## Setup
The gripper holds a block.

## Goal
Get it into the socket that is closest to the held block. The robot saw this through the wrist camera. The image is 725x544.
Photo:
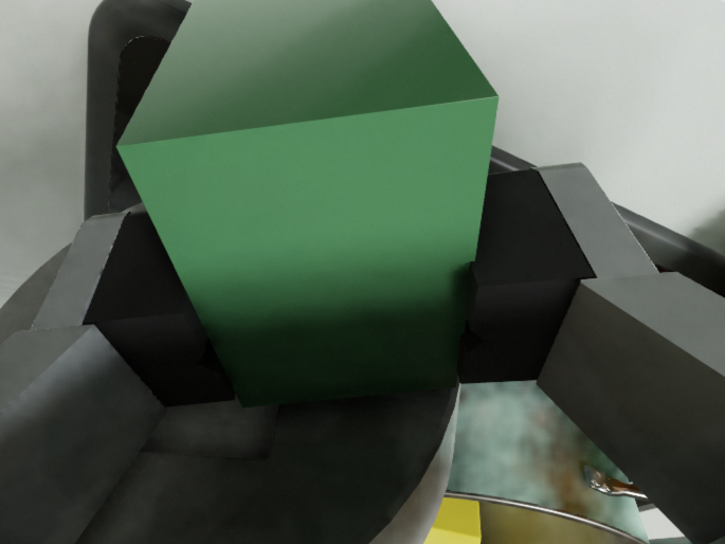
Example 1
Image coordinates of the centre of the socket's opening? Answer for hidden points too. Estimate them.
(201, 319)
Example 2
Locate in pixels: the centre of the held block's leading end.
(337, 283)
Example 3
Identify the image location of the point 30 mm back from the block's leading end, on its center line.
(310, 96)
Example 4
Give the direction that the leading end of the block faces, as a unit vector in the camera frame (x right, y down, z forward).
[0.12, 0.72, 0.68]
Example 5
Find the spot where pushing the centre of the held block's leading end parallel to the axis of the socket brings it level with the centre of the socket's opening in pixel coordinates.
(342, 305)
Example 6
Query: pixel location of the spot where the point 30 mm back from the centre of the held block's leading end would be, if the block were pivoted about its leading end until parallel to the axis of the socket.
(303, 98)
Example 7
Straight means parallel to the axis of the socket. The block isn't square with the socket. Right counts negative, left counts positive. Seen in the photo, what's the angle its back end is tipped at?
-2°
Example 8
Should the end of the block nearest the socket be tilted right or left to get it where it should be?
right
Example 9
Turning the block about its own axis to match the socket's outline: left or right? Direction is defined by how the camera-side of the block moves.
left
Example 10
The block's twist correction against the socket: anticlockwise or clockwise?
The twist correction is clockwise.
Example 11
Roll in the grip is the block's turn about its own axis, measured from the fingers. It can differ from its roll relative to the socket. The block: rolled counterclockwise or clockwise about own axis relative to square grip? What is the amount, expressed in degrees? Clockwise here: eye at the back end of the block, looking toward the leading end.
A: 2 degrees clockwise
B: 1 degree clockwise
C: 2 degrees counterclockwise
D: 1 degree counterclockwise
C
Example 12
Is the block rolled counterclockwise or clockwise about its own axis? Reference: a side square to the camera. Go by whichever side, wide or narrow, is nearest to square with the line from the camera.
clockwise
